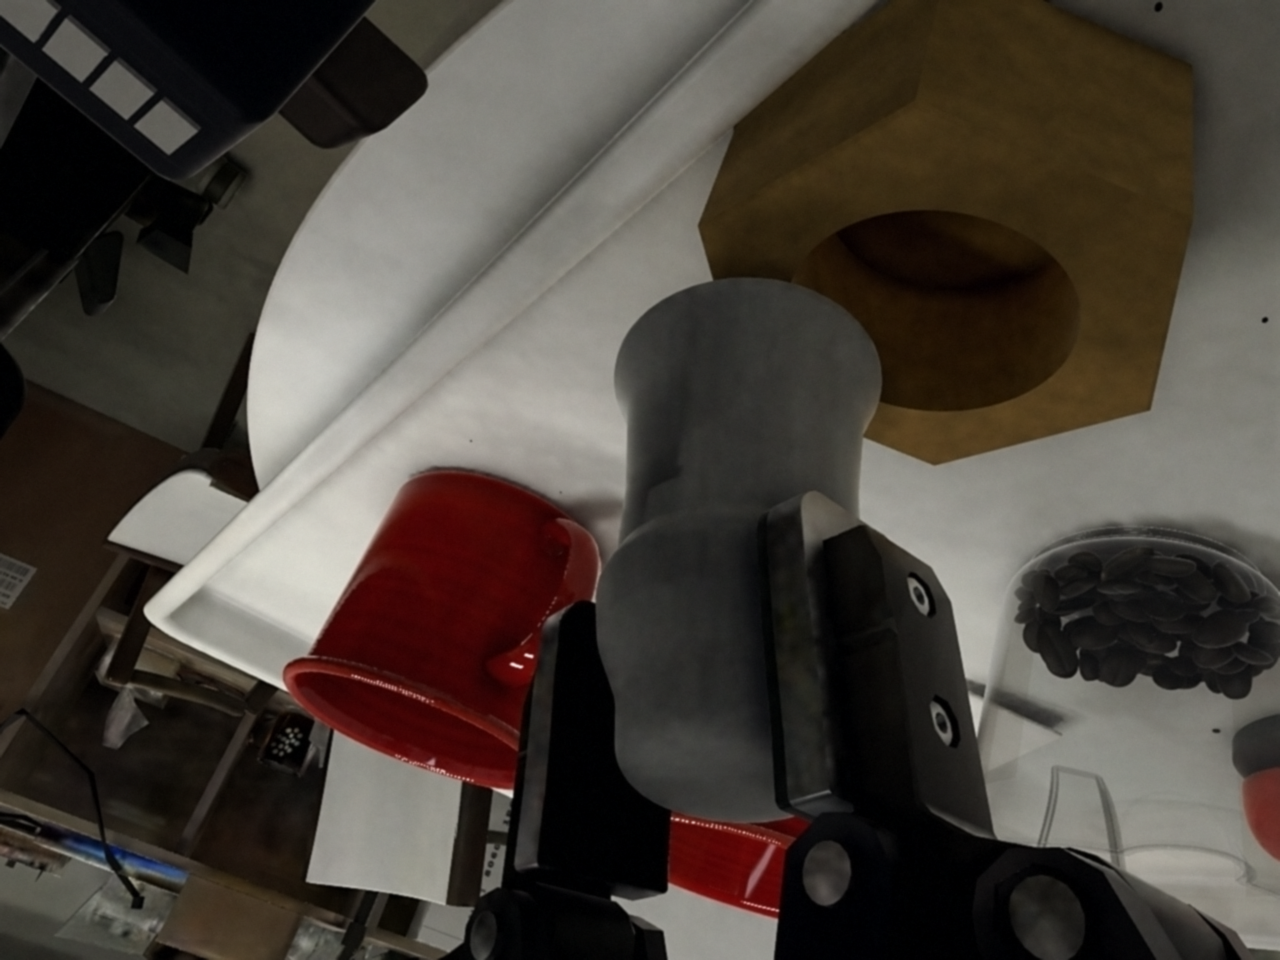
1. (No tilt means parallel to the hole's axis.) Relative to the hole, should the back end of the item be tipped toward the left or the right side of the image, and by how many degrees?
Toward the left side, 11 degrees

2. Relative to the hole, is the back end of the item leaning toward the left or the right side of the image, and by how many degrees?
Toward the right side, 11 degrees

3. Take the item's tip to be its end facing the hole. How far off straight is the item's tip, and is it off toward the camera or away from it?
8°, away from the camera

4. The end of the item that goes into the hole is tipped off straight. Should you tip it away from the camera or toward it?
toward

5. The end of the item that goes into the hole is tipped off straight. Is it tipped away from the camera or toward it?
away

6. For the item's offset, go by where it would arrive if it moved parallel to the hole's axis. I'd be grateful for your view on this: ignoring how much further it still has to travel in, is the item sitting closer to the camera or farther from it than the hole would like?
farther

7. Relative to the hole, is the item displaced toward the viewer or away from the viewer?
Away from the viewer

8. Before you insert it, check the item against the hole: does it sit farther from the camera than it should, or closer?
Farther

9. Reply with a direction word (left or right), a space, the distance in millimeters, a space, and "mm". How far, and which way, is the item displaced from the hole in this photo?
left 26.5 mm
